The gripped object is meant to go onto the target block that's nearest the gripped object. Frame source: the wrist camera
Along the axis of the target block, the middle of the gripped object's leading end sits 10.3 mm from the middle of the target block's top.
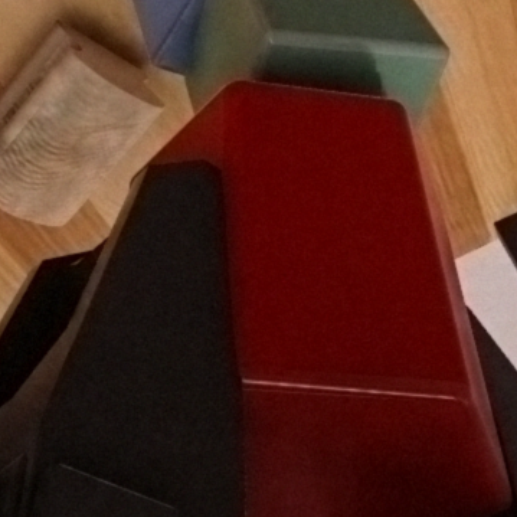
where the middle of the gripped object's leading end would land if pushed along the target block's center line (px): (274, 142)
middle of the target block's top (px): (334, 125)
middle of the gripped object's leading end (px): (291, 193)
